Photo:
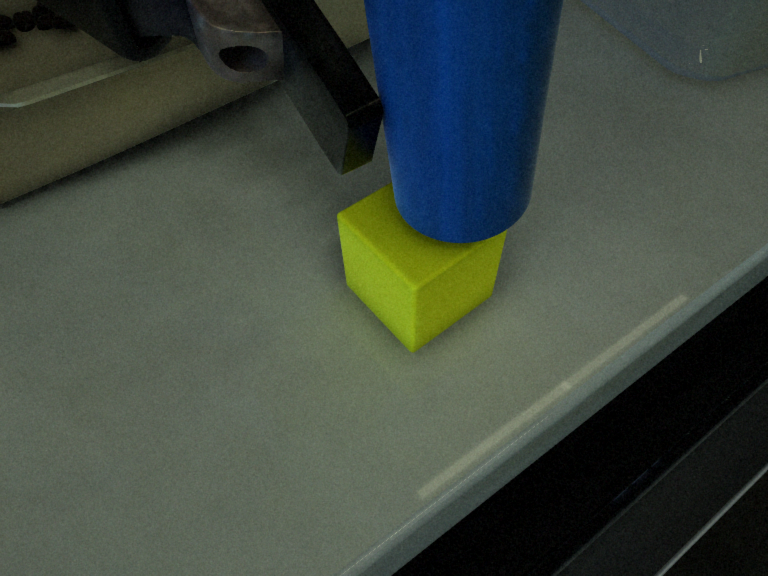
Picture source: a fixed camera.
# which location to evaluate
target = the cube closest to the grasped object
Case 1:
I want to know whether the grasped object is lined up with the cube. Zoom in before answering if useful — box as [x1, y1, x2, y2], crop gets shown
[250, 0, 690, 440]
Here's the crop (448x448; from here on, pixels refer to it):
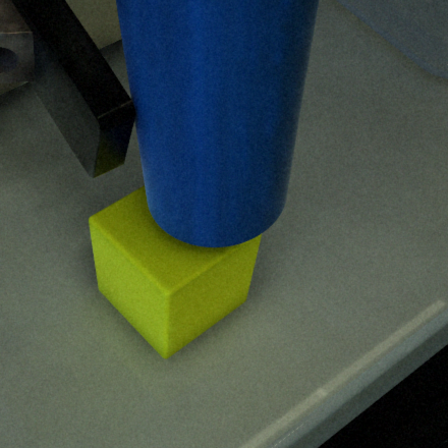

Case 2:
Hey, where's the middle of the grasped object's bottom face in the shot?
[215, 193]

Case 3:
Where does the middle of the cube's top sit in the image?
[174, 222]

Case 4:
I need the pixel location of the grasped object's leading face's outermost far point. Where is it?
[218, 143]

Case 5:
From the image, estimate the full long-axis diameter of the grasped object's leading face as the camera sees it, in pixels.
140

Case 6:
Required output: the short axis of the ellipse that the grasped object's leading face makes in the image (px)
104

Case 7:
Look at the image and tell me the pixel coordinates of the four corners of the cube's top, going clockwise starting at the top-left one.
[85, 216], [180, 161], [266, 228], [167, 295]

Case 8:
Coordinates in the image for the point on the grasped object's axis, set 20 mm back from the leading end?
[214, 119]

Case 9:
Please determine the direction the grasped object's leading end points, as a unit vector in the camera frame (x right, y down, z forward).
[0.14, 0.53, 0.84]

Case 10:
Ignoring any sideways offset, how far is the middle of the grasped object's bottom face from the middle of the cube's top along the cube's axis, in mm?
5 mm

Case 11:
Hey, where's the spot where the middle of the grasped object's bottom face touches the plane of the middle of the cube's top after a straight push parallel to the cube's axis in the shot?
[213, 209]

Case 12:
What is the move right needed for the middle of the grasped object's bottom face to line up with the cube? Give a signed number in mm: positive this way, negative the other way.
-8

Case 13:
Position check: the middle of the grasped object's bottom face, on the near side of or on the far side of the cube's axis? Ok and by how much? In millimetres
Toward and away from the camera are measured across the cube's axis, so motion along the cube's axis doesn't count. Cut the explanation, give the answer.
5 mm to the far side

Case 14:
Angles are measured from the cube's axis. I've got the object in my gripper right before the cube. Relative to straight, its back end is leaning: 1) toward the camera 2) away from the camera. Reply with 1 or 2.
1

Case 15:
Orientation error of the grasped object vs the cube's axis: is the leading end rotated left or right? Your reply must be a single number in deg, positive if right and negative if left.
+5.9

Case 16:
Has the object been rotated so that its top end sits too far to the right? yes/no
no
